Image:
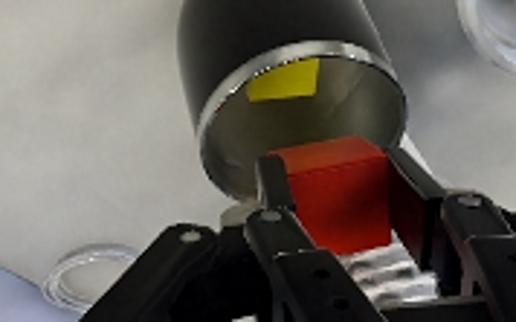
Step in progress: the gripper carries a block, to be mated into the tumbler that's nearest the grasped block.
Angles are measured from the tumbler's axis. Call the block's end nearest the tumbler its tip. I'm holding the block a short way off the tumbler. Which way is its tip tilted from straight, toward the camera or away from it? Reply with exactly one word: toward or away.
away
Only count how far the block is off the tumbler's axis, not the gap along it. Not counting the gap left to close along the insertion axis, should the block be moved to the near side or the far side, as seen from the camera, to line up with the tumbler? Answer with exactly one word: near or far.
near
